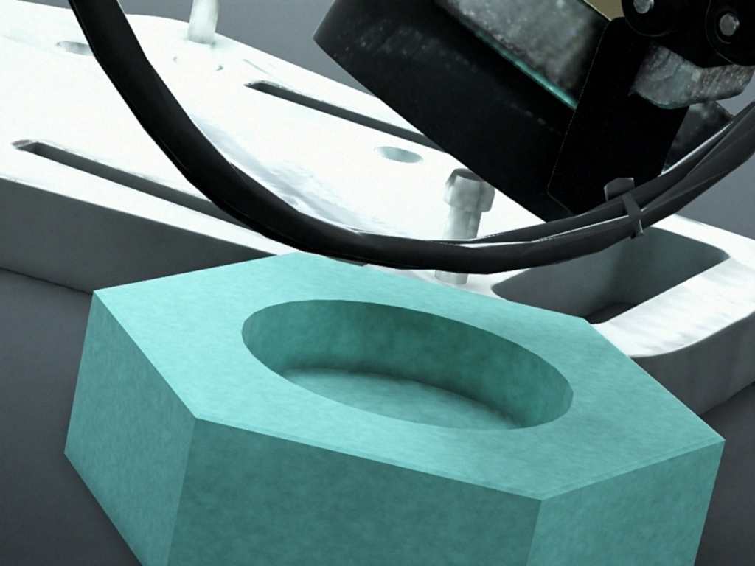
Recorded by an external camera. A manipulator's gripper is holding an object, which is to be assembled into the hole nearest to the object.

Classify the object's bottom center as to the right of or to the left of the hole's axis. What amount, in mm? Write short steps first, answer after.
Bottom at (439, 135), hole at (407, 362)
Gap along the axis ≈ 46.4 mm
Pushed straight in, it lands at (391, 358)
Its miss has a component of 16.6 px to the left
Scale that way ≈ 5.1 px/mm
Offset = 16.6 / 5.1 = 3.3 mm
Answer: 3.3 mm left

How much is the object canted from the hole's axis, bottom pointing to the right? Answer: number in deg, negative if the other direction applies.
-25

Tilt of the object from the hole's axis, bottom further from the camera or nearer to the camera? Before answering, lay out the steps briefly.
If it were straight, the object would be seen about 75° from end-on
It's seen about 87° from end-on
Its tail end leans 87 - 75 = 12° further from the camera, so its bottom points nearer to the camera
Answer: nearer

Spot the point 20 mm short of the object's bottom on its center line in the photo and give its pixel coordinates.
(502, 51)

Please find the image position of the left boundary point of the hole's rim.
(240, 326)

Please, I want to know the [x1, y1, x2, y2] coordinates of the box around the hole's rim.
[240, 299, 573, 429]

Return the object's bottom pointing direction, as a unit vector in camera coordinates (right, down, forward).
[-0.60, 0.79, 0.11]
